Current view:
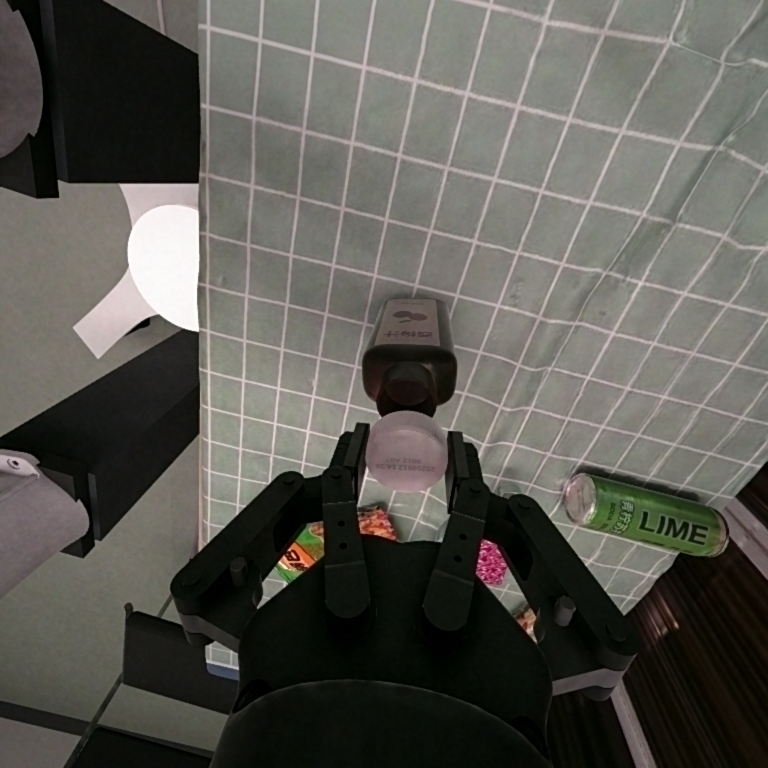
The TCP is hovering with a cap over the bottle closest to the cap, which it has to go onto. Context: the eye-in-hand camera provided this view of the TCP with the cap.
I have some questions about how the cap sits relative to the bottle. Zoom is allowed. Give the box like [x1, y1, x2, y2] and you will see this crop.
[330, 360, 480, 510]
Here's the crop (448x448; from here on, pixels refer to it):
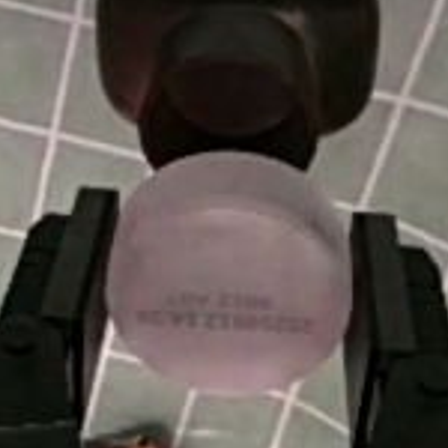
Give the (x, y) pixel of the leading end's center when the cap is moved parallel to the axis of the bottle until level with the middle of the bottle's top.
x=236, y=177
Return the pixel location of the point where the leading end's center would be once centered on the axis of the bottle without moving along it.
x=221, y=202
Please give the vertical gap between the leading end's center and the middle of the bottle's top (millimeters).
23.4 mm
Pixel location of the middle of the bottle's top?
x=227, y=132
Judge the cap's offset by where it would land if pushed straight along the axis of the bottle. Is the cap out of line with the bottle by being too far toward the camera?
No
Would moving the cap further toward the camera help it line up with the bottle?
Yes
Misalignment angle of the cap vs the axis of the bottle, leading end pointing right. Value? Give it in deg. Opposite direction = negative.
0
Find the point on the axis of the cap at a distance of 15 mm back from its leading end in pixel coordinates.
x=226, y=305
